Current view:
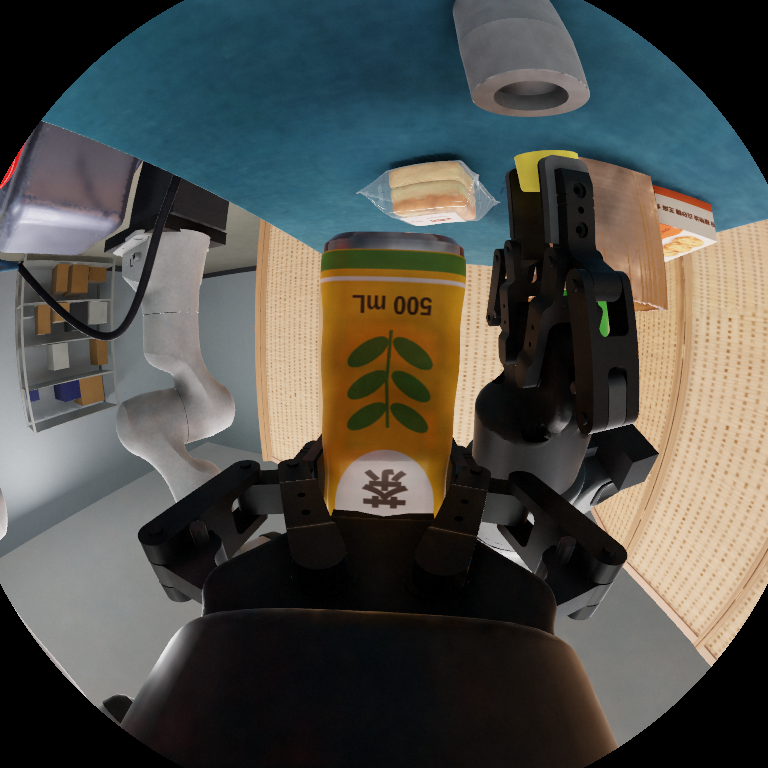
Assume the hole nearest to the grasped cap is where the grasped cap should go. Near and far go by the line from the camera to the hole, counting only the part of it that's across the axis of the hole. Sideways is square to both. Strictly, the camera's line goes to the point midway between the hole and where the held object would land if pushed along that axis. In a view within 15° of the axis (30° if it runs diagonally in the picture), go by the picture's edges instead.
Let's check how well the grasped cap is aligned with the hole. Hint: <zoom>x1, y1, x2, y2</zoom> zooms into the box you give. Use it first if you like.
<zoom>460, 50, 610, 200</zoom>
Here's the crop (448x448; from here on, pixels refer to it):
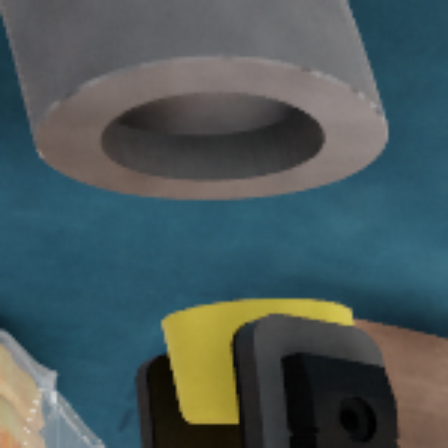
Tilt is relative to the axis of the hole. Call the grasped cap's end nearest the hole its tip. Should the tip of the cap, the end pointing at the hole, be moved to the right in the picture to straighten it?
Yes
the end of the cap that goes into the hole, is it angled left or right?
left
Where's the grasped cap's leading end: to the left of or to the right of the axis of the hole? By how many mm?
Right, 1 mm
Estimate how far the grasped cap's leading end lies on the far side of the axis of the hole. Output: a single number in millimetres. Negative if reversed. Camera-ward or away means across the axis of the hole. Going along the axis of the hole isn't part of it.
1
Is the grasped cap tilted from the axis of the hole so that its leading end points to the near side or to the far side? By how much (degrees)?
Near side, 6°
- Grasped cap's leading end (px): (256, 315)
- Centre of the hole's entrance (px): (213, 140)
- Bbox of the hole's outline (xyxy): [100, 91, 324, 180]
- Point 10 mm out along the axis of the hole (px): (225, 192)
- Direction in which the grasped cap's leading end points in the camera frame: [-0.23, -0.84, -0.49]
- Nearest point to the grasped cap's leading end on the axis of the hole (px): (248, 313)
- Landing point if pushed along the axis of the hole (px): (221, 142)
